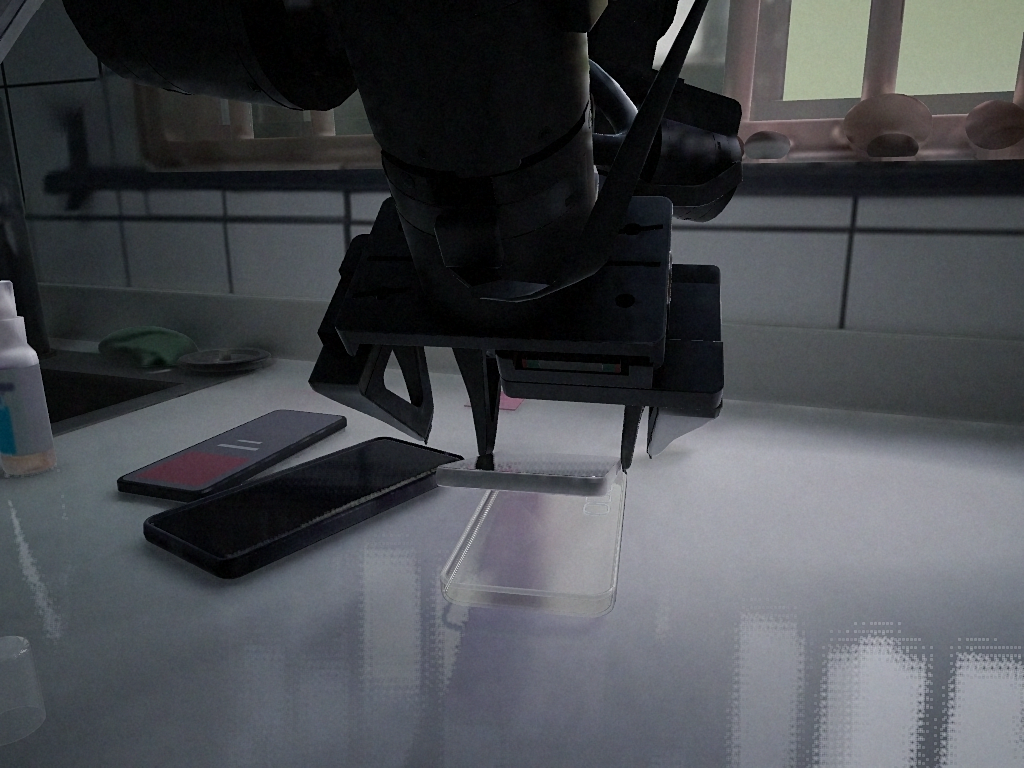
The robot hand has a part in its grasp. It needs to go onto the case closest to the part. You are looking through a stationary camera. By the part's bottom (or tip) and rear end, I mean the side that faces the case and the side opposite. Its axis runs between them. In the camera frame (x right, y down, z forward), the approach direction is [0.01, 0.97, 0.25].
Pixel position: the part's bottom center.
[542, 479]
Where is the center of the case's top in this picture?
[547, 514]
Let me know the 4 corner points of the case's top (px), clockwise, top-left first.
[502, 458], [628, 466], [616, 599], [432, 582]
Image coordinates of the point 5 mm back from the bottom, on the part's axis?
[543, 468]
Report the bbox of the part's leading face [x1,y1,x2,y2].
[431, 464, 620, 500]
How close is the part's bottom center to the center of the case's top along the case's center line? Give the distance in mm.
20.4 mm
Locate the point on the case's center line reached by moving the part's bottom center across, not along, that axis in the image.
[547, 476]
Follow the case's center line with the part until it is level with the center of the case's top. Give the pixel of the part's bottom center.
[542, 517]
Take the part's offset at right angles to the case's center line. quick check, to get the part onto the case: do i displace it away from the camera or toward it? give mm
away from the camera, 3.6 mm
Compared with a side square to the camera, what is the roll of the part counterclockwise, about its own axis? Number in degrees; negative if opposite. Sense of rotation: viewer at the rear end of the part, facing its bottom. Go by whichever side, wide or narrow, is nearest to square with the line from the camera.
-8
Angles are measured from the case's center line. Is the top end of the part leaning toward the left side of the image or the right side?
Right side
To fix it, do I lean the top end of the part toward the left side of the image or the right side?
Left side
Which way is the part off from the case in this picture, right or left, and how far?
Left, 2.6 mm
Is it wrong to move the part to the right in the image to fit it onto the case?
No
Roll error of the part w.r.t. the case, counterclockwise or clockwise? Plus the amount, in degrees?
1 degree clockwise
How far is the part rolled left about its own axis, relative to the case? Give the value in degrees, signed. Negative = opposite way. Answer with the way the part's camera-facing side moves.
1
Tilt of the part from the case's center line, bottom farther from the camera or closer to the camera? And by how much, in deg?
16 degrees closer
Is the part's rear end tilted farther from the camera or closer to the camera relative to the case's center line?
Farther
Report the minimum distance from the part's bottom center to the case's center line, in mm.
4.4
